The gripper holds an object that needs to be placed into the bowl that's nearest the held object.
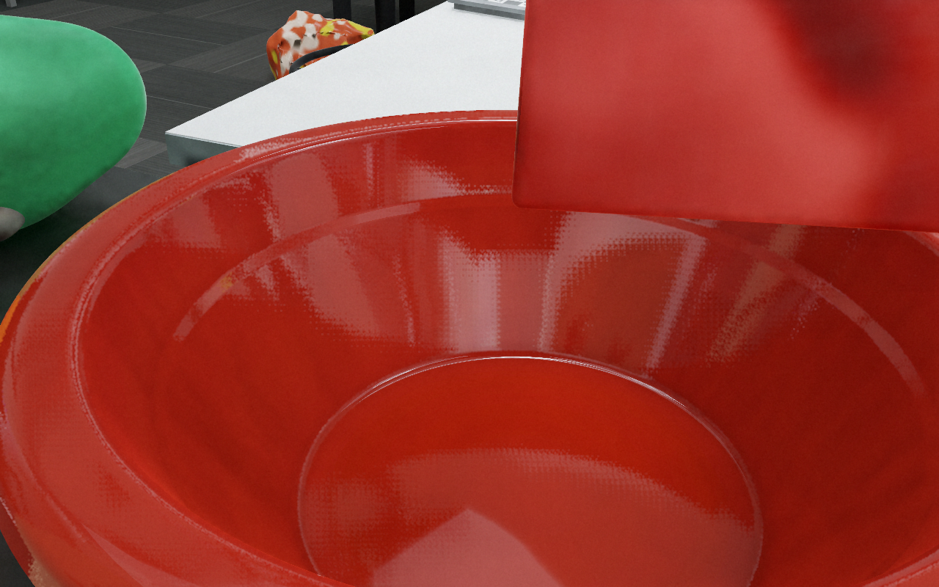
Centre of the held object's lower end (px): (703,142)
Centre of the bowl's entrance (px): (542,263)
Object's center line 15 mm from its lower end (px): (722,19)
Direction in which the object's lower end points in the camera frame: [0.00, 0.86, 0.51]
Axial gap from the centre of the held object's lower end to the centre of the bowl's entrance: 0.0326 m
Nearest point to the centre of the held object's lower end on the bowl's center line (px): (555,76)
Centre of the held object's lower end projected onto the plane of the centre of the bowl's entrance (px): (667,355)
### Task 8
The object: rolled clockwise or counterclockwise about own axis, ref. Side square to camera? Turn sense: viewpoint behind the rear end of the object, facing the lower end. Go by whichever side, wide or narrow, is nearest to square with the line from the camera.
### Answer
Counterclockwise
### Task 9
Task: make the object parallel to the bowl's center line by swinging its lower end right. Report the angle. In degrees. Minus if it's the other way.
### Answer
-1
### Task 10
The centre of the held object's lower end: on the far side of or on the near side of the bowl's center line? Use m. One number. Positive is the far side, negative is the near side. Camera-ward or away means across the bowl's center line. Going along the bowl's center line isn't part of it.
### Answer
-0.0239
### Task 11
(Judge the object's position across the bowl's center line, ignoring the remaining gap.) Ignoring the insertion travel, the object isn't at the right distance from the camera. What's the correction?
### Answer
Move it farther from the camera.
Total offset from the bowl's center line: 0.0319 m
